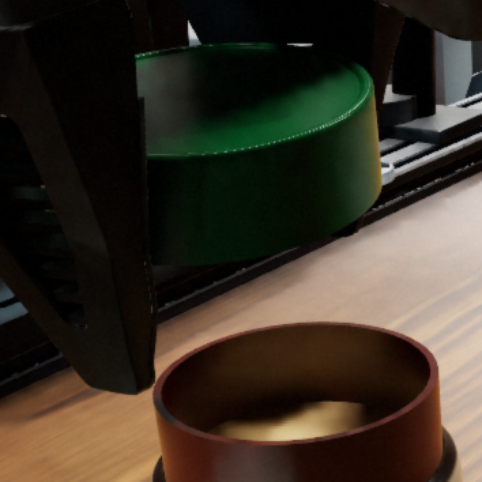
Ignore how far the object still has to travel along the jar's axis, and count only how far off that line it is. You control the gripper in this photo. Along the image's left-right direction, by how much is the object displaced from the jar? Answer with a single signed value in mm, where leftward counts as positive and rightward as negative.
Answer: +12 mm
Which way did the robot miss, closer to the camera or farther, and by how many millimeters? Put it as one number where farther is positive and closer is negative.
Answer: +13 mm
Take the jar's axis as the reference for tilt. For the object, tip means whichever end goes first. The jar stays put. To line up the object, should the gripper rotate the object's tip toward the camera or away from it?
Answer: Rotate the tip 7° toward the camera.
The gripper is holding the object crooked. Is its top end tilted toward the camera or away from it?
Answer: toward
